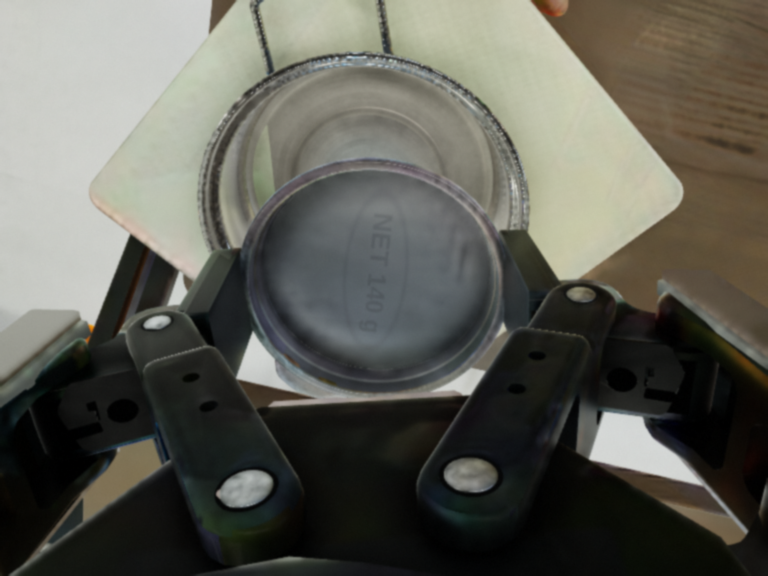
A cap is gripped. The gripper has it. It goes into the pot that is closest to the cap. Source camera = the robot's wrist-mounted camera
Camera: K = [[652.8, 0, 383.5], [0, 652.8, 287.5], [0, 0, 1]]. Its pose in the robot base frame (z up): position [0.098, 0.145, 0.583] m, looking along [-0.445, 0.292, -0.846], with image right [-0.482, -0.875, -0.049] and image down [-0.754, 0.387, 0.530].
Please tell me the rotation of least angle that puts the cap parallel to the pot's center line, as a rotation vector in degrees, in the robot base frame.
[-2, -4, 0]
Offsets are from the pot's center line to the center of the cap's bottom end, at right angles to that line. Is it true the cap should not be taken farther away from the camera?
No
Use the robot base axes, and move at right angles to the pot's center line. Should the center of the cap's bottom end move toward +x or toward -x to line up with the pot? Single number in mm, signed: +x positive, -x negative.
1
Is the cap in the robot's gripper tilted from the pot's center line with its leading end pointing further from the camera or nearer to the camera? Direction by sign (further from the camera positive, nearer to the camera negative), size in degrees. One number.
4
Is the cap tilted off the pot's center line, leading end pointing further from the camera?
Yes
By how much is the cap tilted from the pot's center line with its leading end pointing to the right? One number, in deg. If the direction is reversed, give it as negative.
1
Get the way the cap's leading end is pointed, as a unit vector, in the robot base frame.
[-0.07, 0.03, -1.00]
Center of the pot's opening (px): (361, 223)
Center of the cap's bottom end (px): (375, 275)
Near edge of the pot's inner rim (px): (384, 59)
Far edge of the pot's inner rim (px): (344, 348)
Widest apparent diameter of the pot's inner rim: 321 px
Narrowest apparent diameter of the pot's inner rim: 289 px
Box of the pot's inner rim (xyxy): [203, 59, 522, 349]
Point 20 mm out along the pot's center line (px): (356, 255)
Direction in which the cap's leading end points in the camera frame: [0.06, -0.47, 0.88]
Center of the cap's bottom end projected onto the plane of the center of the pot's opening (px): (382, 217)
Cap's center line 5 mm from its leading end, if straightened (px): (374, 285)
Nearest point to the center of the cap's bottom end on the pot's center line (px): (351, 281)
